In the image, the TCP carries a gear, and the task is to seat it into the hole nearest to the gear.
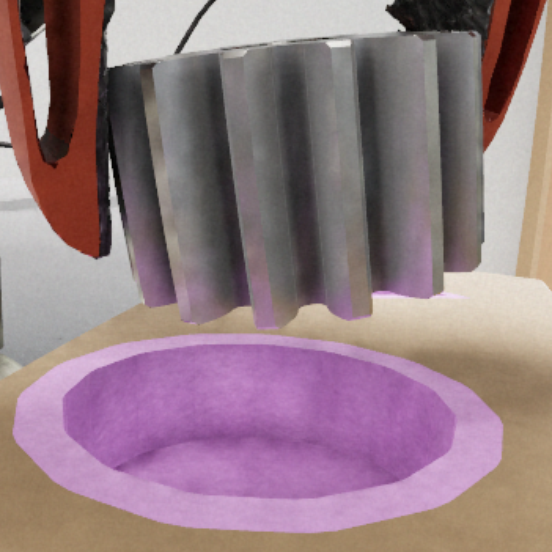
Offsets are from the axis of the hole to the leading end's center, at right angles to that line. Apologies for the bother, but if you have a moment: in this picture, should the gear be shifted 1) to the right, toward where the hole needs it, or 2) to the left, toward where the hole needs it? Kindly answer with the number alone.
2

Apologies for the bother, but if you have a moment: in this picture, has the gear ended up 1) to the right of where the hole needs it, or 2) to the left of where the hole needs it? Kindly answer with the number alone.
1

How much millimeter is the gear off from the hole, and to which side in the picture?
5 mm to the right

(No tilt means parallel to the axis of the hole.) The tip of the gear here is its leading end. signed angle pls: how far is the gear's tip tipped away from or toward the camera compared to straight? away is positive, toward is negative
+10°

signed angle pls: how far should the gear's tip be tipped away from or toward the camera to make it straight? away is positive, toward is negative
-10°

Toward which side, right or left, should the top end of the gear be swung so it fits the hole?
right

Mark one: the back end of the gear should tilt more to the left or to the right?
right

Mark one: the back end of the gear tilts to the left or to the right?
left

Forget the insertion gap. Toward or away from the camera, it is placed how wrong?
Too far away from the camera

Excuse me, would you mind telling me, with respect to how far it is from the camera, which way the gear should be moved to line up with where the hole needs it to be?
Nearer the camera

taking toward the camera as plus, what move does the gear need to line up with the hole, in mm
+7 mm
